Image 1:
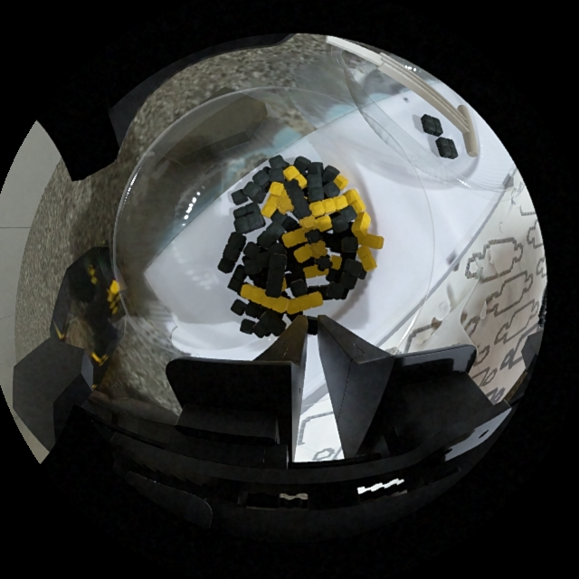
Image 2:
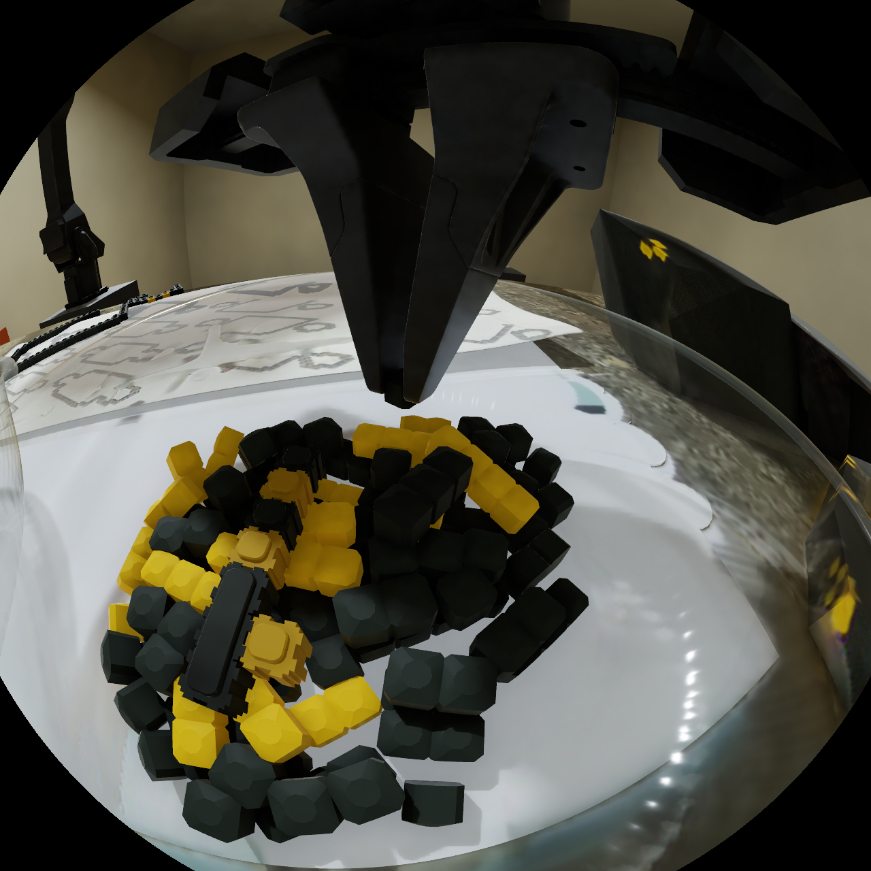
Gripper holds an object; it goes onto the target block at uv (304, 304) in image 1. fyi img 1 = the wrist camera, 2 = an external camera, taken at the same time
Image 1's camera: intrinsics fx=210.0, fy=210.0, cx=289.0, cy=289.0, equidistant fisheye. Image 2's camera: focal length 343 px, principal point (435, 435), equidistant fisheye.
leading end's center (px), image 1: (310, 323)
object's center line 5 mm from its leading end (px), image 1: (311, 326)
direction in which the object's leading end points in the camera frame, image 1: [0.01, -0.14, 0.99]
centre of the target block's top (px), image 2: (396, 434)
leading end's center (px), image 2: (404, 398)
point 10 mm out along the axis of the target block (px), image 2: (397, 398)
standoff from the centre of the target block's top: 0.0035 m
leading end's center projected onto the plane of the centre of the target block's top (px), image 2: (403, 409)
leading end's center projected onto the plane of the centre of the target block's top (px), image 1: (310, 321)
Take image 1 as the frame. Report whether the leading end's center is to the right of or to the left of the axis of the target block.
right
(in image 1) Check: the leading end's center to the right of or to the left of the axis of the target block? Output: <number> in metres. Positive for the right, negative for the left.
0.0024
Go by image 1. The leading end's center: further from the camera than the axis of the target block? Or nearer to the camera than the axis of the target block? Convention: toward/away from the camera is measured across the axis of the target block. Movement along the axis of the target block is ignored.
further
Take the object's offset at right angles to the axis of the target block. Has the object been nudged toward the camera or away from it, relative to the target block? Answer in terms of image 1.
Away from it
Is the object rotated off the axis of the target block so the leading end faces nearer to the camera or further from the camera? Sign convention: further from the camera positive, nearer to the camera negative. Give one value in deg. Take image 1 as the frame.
1
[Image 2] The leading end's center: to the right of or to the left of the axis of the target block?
right
